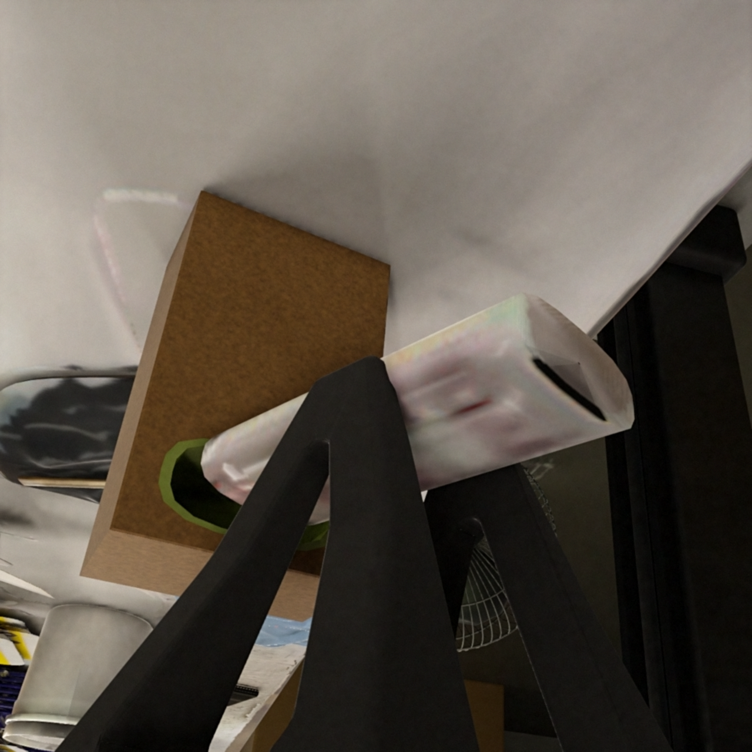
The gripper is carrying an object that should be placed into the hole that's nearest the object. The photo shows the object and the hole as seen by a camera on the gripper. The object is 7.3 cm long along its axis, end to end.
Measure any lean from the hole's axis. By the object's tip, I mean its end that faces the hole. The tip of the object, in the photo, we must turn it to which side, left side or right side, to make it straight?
right
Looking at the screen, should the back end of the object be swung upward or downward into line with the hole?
upward
